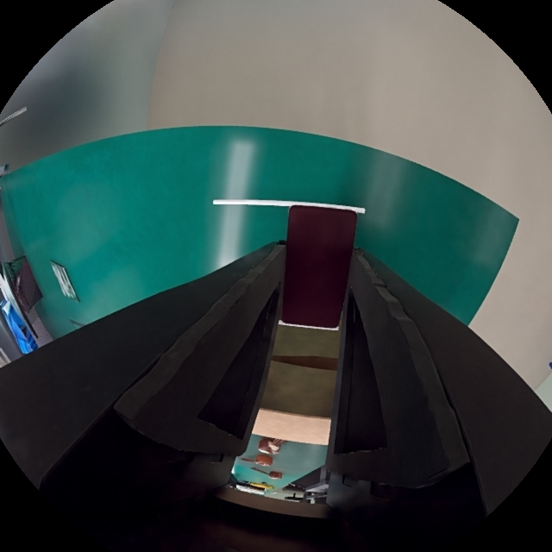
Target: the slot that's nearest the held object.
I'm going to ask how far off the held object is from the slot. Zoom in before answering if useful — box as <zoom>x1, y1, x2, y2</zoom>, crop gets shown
<zoom>150, 180, 440, 470</zoom>
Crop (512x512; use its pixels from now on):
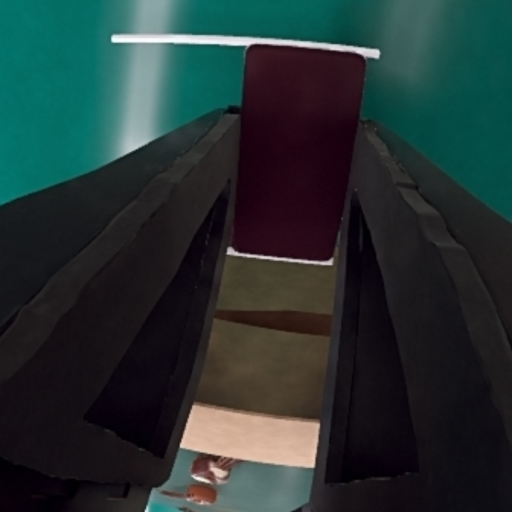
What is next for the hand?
Swing the held object's tail end 12° closer to the camera, pivoting on its leading end. Move the held object 16 mm right and 11 mm farther from the camera. Then slide it straight in.
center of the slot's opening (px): [284, 320]
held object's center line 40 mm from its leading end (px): [241, 58]
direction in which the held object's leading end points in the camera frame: [-0.06, 0.96, 0.29]
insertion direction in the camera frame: [-0.02, 0.87, 0.48]
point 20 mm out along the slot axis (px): [294, 270]
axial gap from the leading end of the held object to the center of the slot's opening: 33 mm
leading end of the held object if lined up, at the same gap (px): [301, 231]
